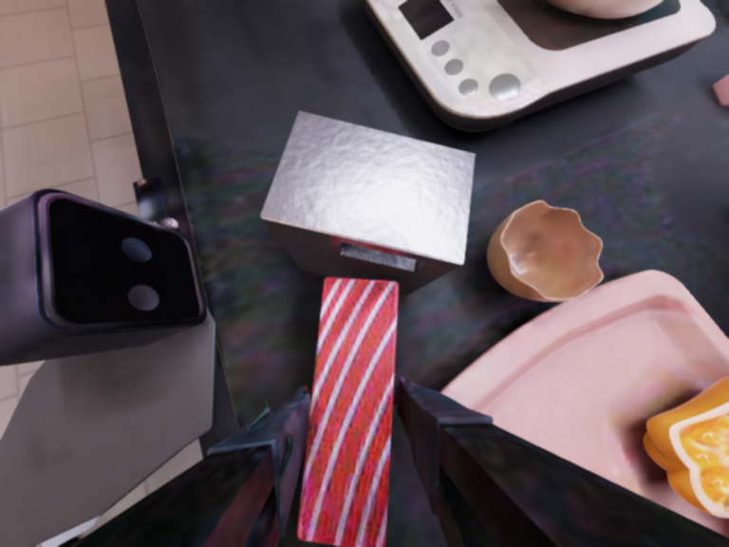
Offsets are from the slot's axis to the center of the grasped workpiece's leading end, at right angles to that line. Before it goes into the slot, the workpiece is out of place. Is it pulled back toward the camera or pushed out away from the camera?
Pushed out

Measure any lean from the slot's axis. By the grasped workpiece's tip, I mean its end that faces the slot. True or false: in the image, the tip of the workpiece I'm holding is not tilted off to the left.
False

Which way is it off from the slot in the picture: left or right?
Left

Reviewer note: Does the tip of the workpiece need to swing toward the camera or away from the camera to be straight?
The tip needs to swing 5.2° away from the camera.

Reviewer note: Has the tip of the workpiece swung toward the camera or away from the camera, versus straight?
The tip has swung 5.2° toward the camera.

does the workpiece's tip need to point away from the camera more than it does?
yes
